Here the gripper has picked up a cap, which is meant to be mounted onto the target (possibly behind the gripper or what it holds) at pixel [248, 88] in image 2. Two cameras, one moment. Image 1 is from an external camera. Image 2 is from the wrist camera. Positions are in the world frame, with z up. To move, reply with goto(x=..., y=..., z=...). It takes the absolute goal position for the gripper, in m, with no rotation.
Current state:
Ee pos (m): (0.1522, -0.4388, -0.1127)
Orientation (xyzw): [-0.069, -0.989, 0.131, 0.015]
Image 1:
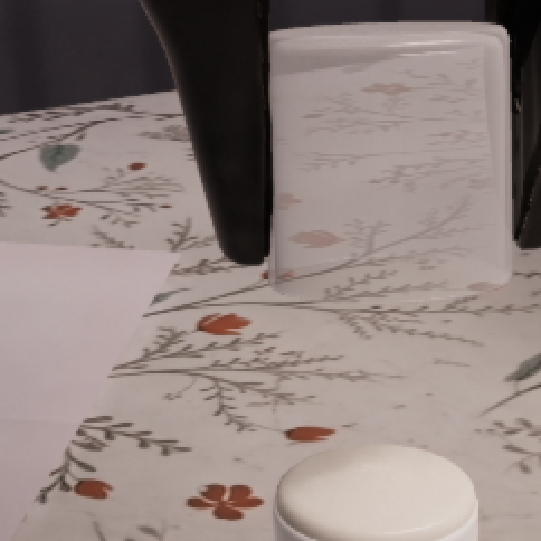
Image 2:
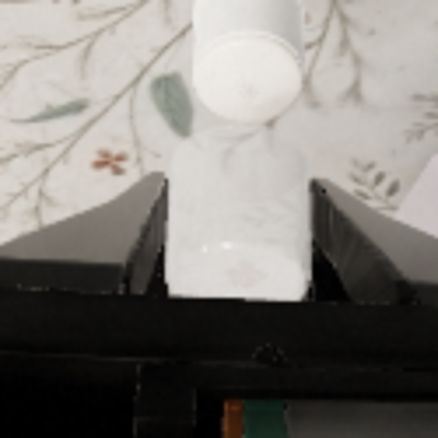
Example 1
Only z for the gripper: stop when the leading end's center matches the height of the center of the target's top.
goto(x=0.1522, y=-0.4388, z=-0.1352)
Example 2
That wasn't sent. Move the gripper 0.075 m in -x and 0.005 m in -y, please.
goto(x=0.0772, y=-0.4438, z=-0.1127)
